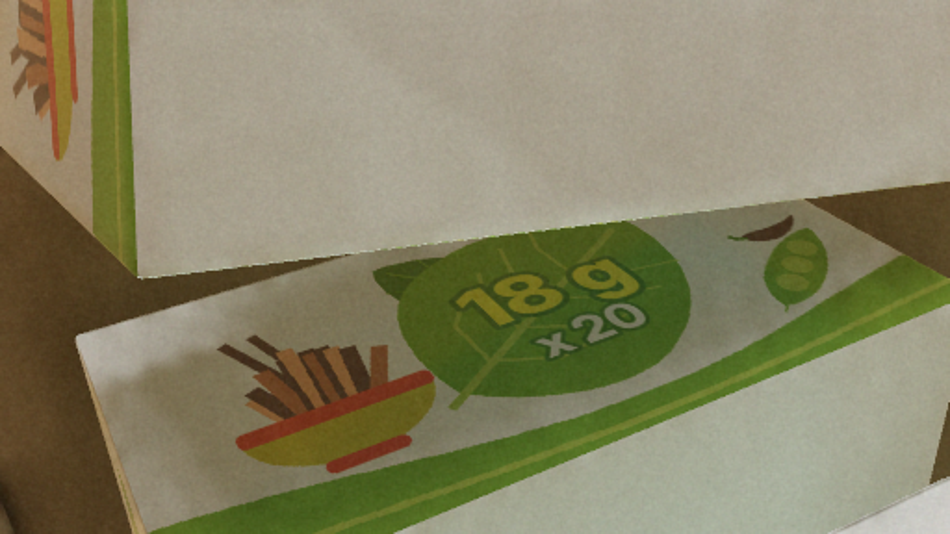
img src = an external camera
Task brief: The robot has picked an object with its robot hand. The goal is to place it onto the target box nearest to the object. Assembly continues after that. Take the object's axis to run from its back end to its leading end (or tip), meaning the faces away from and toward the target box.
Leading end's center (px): [532, 161]
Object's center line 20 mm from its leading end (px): [542, 25]
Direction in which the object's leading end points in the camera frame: [-0.06, 0.95, 0.29]
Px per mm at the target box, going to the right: 5.8
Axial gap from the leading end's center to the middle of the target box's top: 31.8 mm
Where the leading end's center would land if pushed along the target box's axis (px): [535, 334]
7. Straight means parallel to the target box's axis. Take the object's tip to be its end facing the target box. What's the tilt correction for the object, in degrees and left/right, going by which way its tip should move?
6° right
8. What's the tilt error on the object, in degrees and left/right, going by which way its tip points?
6° left
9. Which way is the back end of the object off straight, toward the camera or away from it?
Away from the camera, by 14°.
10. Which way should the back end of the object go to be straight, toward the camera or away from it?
Toward the camera, by 14°.
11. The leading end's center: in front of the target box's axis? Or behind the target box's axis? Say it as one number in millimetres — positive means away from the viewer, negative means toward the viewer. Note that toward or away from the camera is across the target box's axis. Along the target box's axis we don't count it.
-7.3
